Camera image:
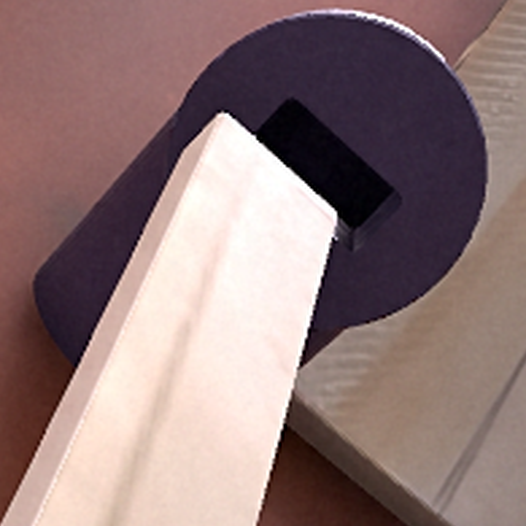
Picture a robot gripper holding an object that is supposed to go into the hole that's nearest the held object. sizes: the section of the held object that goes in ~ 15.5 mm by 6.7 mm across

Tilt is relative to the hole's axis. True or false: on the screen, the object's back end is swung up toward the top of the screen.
False

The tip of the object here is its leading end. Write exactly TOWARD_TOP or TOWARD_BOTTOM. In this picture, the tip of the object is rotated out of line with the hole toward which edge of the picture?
TOWARD_TOP

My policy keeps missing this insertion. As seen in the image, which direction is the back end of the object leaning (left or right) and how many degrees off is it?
Left, 3.0 degrees

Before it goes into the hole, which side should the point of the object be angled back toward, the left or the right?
It should be angled back toward the left.

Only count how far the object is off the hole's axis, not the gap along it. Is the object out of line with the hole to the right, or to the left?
left

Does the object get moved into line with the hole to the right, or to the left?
right

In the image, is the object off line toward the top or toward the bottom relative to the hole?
Toward the top

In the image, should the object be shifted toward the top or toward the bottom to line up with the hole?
Toward the bottom
